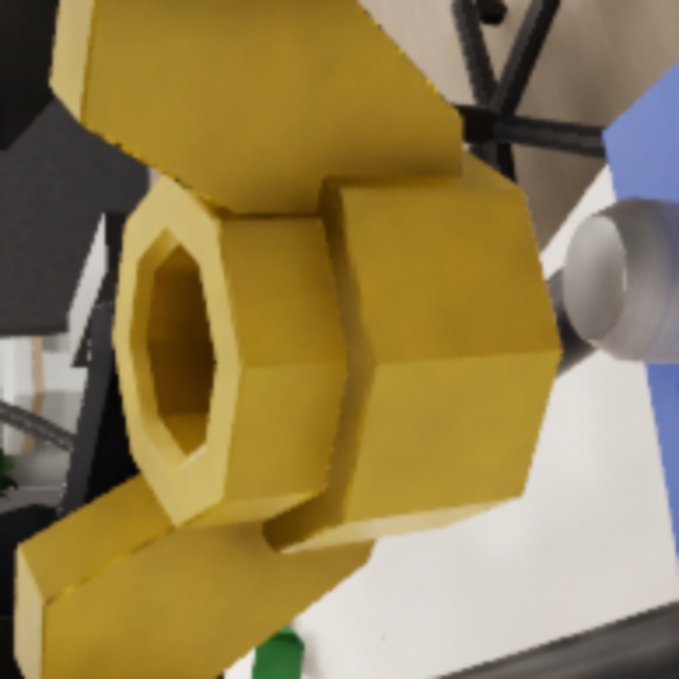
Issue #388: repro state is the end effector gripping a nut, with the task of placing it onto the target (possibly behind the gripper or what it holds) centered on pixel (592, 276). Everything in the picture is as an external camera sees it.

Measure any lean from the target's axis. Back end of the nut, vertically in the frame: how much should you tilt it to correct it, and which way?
5°, up
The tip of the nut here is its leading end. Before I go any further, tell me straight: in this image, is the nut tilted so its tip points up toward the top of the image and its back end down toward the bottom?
Yes
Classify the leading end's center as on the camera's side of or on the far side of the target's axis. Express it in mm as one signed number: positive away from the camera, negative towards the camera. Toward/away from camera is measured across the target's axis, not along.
2.2
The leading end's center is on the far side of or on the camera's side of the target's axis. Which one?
far side
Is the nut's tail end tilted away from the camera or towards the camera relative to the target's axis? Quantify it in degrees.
towards, 8 degrees
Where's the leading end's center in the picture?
(445, 332)
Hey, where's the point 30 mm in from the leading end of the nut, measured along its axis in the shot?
(134, 353)
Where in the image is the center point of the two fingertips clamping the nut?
(290, 353)
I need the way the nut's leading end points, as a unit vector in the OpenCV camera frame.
[0.84, -0.07, 0.54]
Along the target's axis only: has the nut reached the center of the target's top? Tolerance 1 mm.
no
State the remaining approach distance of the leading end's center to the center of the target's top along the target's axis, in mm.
14.0 mm
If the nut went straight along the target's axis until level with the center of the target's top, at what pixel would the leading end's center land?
(577, 337)
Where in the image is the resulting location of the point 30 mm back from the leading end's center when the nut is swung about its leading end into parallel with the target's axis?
(121, 321)
